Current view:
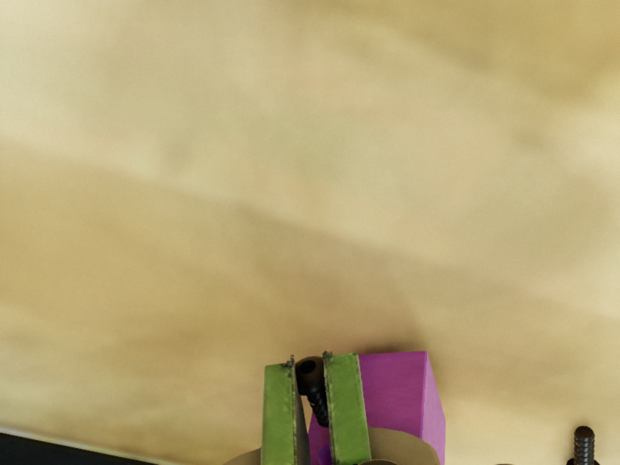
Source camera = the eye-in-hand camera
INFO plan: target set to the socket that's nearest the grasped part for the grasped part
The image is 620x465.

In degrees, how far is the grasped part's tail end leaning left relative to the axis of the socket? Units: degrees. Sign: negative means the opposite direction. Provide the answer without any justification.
0.0
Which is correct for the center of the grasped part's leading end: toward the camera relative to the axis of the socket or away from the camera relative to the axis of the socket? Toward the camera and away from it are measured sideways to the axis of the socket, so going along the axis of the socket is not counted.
away
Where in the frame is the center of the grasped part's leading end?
[329, 419]
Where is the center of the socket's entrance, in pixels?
[331, 455]
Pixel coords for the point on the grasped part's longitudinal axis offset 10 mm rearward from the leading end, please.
[318, 393]
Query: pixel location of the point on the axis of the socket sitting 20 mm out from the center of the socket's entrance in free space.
[308, 402]
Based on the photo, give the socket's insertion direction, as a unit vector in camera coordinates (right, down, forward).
[0.28, 0.78, 0.57]
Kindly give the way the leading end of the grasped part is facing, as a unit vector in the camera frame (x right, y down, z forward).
[0.27, 0.77, 0.58]
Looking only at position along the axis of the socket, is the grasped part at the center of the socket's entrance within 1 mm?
no
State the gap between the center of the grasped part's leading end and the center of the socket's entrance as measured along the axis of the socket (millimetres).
6
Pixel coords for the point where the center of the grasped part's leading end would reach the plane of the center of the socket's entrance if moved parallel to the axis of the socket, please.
[336, 434]
